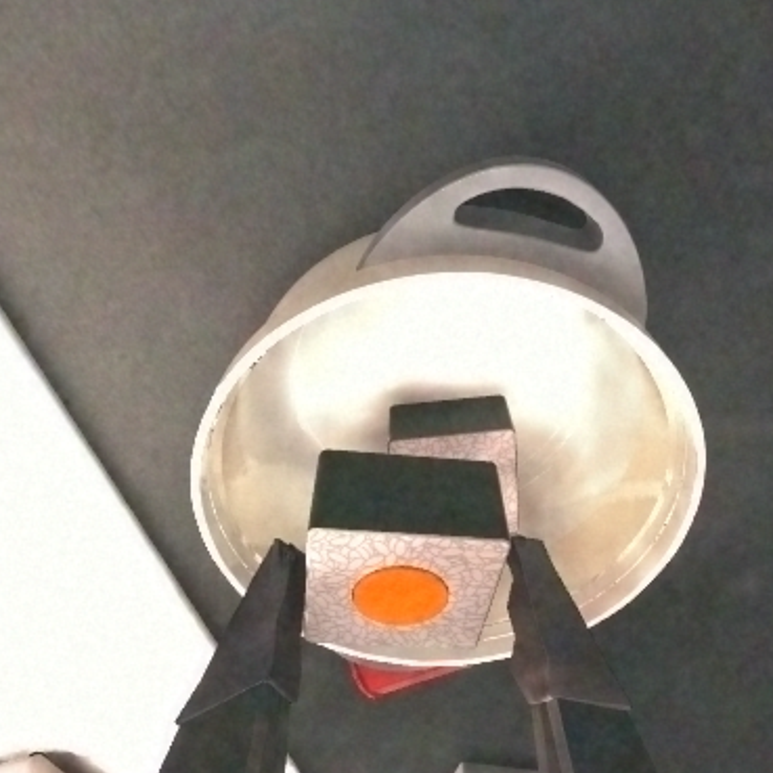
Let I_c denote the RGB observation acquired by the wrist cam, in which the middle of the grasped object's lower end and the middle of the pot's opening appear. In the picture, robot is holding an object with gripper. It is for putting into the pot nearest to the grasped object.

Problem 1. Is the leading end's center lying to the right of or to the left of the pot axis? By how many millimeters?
11.1 mm left

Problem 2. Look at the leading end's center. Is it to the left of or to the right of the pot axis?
left
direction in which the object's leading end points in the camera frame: [-0.03, -0.61, 0.79]
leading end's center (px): [400, 511]

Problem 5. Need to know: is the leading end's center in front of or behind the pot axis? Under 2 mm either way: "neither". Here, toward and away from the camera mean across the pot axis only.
in front
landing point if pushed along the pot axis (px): [400, 501]
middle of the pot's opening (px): [449, 511]
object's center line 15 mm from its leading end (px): [400, 569]
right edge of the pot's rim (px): [692, 498]

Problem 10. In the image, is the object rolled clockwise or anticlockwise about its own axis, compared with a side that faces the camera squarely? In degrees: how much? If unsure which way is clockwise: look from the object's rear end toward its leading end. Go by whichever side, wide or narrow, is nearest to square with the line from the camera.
6° clockwise

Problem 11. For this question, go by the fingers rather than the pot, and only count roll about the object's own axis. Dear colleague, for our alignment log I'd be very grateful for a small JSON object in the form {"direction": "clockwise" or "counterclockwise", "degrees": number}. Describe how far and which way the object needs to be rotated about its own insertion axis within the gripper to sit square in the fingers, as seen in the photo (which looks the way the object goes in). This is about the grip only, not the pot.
{"direction": "counterclockwise", "degrees": 8}

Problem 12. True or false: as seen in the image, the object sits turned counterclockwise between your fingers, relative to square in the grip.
False
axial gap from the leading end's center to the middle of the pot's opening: 3.3 mm

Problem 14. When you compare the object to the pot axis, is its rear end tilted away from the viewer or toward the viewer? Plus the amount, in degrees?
6° away
